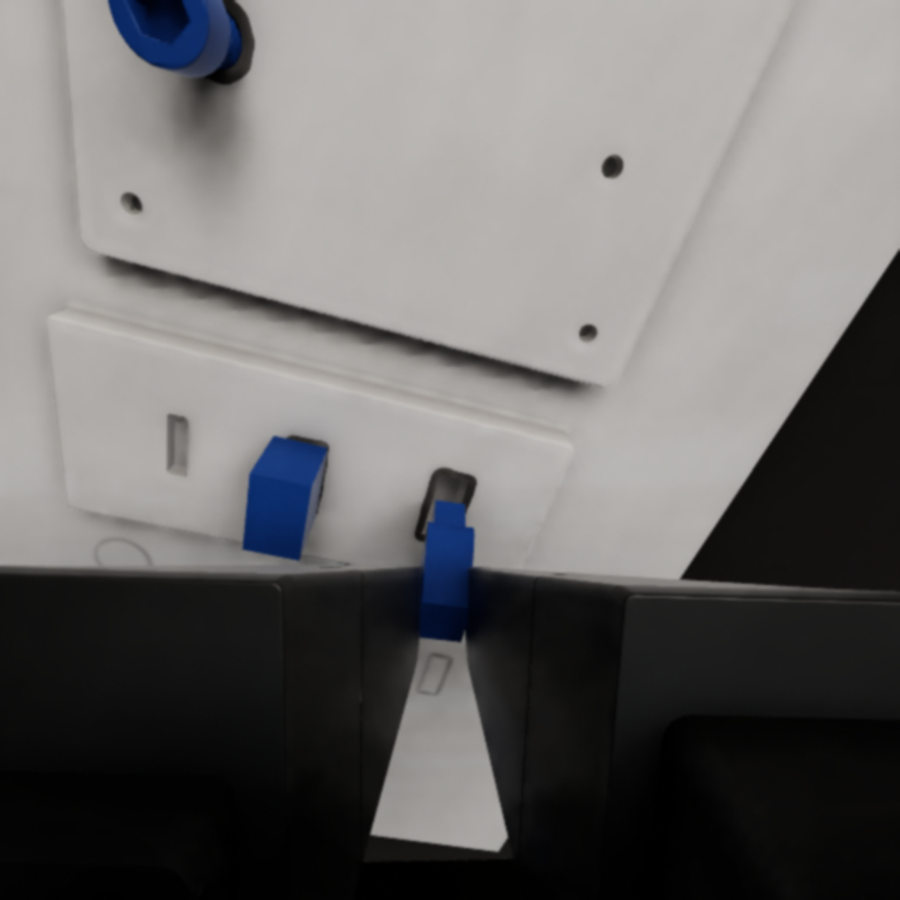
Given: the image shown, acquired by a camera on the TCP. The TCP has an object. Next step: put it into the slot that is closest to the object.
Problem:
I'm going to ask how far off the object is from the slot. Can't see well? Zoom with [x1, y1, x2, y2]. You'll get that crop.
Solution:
[350, 460, 570, 680]
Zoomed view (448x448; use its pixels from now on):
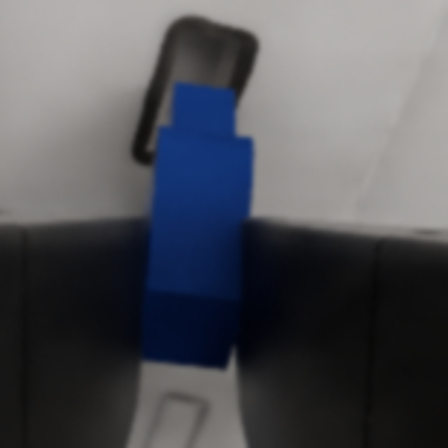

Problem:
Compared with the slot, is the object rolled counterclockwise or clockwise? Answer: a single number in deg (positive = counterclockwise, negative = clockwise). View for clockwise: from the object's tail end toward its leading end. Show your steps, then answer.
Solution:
Across its leading end, its midline runs from (162, 145) to (220, 152)
Matched to the slot, that would run from (162, 142) to (219, 154)
So it's rolled about 6° counterclockwise
=> 6

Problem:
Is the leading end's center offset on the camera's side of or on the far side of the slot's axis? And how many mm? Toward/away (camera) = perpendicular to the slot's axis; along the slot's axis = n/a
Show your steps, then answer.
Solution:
Leading end at (191, 148), slot at (193, 100)
Gap along the axis ≈ 8.7 mm
Pushed straight in, it lands at (191, 104)
Its miss has a component of 3.7 px away from the camera
Scale that way ≈ 6.58 px/mm
Offset = 3.7 / 6.58 = 0.6 mm
=> 0.6 mm to the far side

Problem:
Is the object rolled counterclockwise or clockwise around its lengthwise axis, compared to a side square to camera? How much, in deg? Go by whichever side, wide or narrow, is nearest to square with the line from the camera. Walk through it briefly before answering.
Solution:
Across its leading end, its midline runs from (162, 145) to (220, 152)
Square to the camera, that would run from (161, 148) to (220, 149)
So it's rolled about 8° clockwise
=> 8° clockwise

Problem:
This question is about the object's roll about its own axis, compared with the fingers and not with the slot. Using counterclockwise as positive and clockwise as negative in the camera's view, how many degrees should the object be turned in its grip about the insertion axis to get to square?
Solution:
+8°

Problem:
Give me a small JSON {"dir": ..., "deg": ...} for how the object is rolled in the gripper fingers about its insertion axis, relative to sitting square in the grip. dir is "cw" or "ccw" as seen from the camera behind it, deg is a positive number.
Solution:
{"dir": "cw", "deg": 8}

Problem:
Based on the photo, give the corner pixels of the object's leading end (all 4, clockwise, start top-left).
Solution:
(174, 81), (234, 89), (206, 210), (150, 203)

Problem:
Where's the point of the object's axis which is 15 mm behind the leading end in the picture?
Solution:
(189, 242)

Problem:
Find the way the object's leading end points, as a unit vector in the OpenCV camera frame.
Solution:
[0.00, -0.51, 0.86]

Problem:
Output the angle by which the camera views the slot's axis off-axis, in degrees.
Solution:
36

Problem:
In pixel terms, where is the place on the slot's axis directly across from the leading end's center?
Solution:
(192, 145)

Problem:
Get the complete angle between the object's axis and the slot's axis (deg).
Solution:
1
